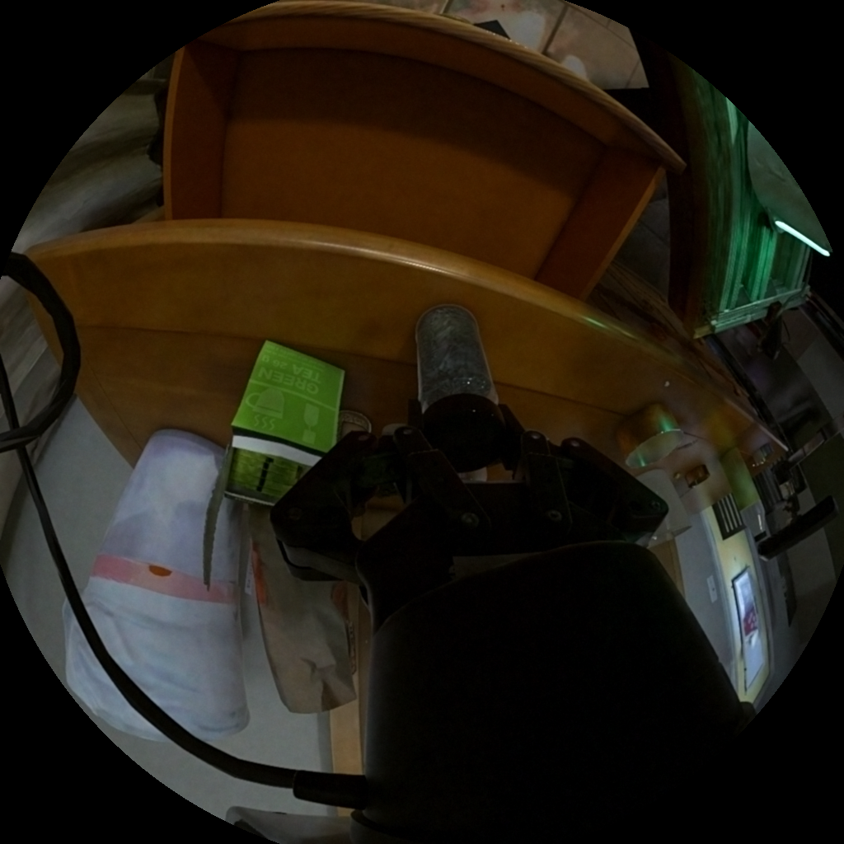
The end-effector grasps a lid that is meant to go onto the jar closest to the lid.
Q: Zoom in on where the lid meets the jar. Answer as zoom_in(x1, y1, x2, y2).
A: zoom_in(380, 330, 530, 480)
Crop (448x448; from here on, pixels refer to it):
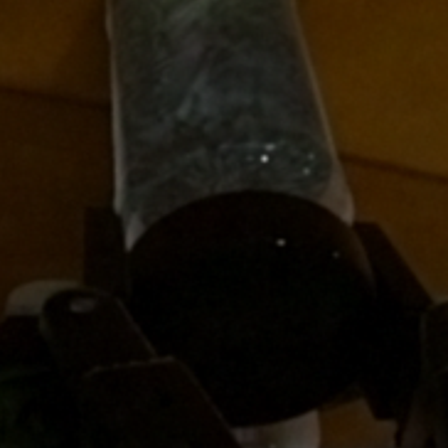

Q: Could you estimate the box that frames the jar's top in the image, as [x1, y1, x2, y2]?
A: [115, 149, 352, 304]

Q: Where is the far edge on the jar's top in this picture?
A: (245, 302)

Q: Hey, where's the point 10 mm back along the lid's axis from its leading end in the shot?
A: (249, 333)

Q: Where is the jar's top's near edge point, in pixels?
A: (223, 151)

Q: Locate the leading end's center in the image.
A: (242, 292)

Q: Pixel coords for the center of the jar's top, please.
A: (236, 234)

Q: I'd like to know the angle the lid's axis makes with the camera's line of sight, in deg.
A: 43

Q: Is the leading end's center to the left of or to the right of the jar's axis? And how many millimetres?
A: 0.3 mm left

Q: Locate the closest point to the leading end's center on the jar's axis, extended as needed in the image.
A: (244, 292)

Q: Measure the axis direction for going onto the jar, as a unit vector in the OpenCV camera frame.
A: [-0.04, -0.80, 0.60]

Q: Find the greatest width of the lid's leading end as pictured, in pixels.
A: 256

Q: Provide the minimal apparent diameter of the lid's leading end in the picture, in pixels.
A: 187

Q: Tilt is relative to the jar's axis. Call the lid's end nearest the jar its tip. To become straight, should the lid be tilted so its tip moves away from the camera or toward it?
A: It should be tilted so its tip moves toward the camera.

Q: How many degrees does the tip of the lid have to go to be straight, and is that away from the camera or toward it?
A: 11°, toward the camera
